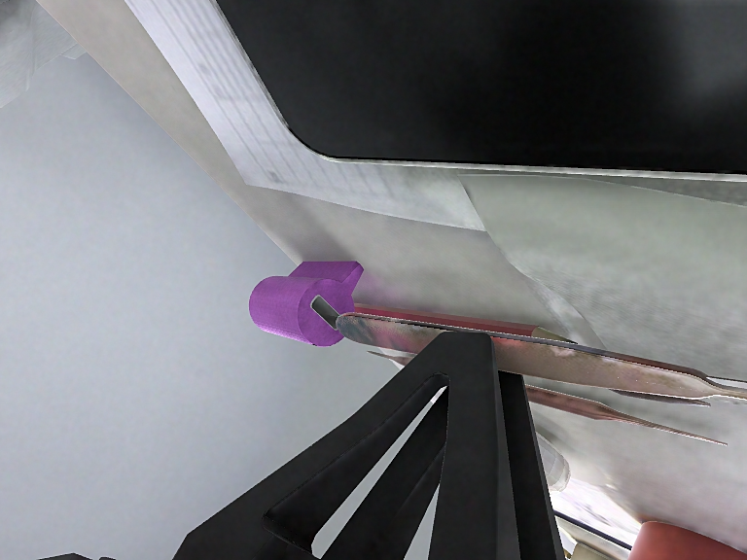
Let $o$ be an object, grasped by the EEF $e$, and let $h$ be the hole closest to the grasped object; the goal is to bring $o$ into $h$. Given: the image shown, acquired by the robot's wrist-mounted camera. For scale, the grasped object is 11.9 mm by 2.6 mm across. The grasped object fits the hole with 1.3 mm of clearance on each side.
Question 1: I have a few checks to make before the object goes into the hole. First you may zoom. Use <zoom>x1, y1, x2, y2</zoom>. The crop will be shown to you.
<zoom>280, 240, 420, 380</zoom>
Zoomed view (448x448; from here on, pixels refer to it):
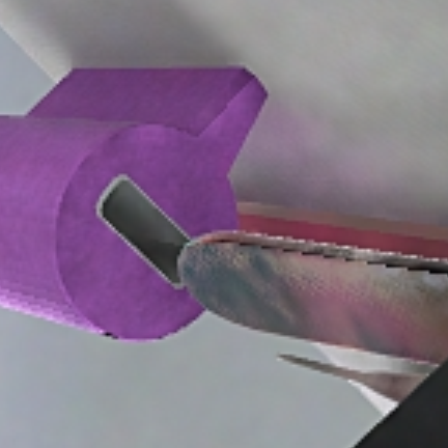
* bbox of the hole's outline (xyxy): [96, 174, 202, 288]
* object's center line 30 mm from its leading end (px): x=383, y=304
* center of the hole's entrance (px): x=151, y=232
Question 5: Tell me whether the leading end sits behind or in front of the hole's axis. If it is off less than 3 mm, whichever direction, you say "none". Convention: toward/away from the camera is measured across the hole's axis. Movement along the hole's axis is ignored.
behind
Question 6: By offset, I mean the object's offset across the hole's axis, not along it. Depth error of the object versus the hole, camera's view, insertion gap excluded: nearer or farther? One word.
farther
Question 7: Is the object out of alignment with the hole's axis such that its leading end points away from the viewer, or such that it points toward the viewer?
toward
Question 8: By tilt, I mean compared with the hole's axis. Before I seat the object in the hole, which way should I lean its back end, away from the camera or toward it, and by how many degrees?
Toward the camera, by 7 degrees.
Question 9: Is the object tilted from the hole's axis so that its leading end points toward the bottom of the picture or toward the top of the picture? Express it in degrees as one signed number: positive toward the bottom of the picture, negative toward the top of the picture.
+1
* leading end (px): x=184, y=271
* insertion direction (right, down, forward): [-0.62, -0.03, 0.78]
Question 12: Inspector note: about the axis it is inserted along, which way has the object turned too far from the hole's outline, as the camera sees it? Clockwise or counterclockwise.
clockwise
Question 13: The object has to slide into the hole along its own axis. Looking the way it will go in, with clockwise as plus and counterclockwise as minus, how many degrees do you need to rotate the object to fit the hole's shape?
-23°
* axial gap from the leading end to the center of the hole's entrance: 2 mm
